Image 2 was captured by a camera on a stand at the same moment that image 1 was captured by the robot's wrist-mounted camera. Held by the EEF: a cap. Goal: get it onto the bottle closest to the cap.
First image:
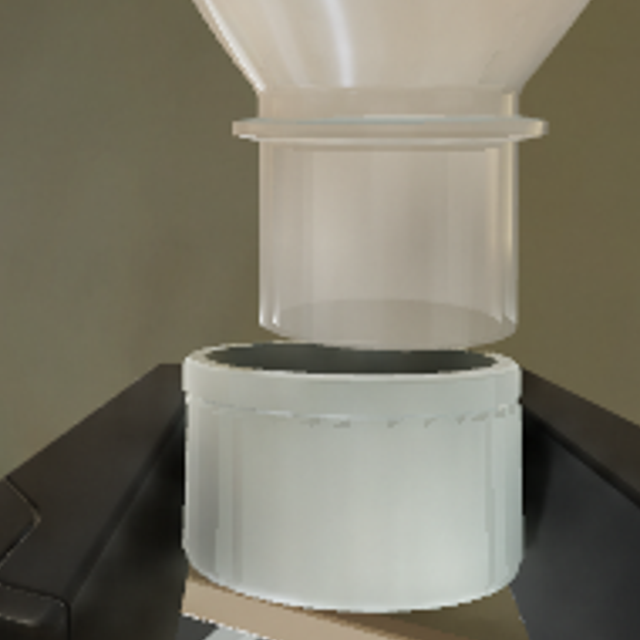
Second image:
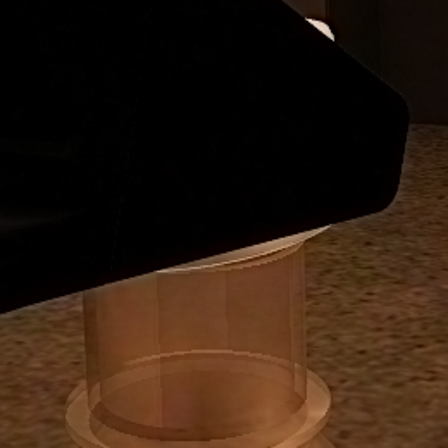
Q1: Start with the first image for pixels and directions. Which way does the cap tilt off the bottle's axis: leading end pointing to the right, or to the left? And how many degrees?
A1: Left, 1°
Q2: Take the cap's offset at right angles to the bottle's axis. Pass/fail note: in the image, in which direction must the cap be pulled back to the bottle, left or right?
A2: Right
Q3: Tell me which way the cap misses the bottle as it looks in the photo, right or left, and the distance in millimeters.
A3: Left, 4 millimeters
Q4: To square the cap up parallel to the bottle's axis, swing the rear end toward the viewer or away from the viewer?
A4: Away
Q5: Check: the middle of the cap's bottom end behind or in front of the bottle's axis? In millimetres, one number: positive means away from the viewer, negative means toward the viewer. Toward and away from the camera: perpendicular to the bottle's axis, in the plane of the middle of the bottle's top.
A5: -1
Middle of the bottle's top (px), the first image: (385, 320)
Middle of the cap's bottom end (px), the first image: (348, 356)
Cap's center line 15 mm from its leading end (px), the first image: (348, 512)
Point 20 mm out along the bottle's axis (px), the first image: (384, 519)
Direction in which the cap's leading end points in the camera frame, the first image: [0.01, -1.00, 0.08]
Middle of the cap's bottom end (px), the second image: (205, 216)
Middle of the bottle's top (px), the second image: (192, 240)
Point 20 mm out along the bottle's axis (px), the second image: (186, 61)
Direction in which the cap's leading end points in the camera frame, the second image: [0.14, 0.97, 0.20]
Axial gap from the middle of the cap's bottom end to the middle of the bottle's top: 4 mm
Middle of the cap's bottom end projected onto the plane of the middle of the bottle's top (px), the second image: (206, 247)
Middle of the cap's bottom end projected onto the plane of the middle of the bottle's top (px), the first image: (348, 320)
